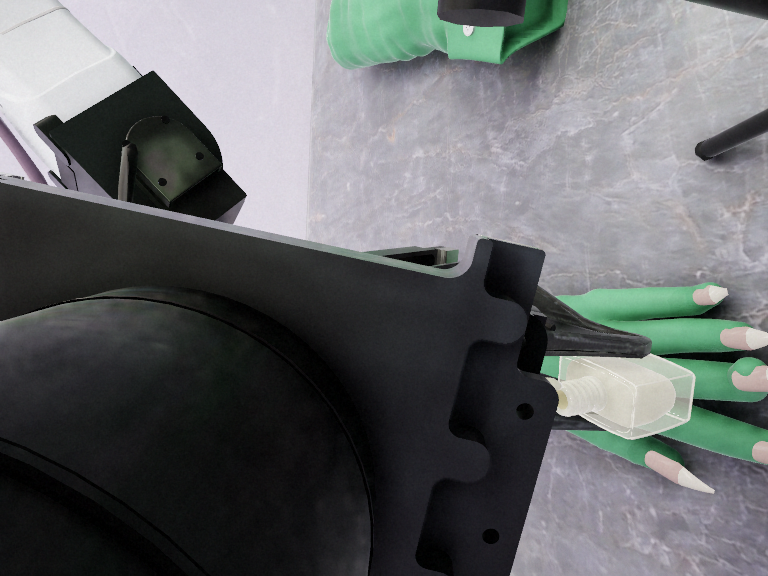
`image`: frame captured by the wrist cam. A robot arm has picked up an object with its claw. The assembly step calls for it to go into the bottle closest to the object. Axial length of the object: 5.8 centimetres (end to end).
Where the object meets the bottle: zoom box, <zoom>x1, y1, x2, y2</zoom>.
<zoom>510, 350, 610, 450</zoom>
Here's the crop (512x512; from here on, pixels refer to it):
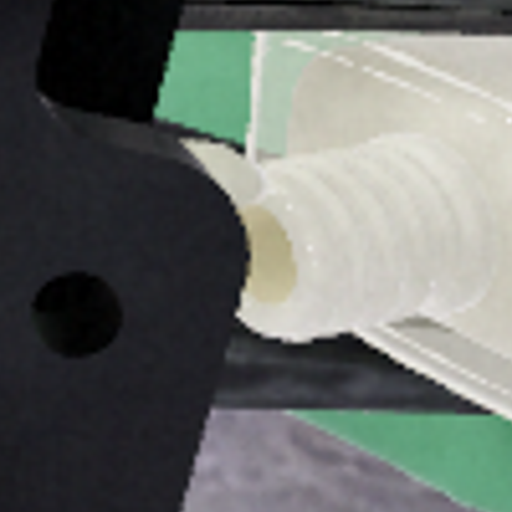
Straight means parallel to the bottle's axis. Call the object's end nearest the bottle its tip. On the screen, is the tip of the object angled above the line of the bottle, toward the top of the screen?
No
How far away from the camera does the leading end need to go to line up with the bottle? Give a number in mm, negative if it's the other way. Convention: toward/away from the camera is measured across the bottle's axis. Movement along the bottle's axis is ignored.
6
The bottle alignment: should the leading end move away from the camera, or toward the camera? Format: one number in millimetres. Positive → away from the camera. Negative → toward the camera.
6
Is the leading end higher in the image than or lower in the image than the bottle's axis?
higher
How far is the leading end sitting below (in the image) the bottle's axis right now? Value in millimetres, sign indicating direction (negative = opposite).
-4
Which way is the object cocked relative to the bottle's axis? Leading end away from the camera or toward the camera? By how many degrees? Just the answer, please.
toward, 2 degrees
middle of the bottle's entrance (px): (256, 254)
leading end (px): (257, 182)
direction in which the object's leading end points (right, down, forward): [0.93, 0.17, 0.32]
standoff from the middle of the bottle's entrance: 3 mm
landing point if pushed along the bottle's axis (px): (299, 176)
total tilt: 14 degrees
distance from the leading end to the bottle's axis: 7 mm
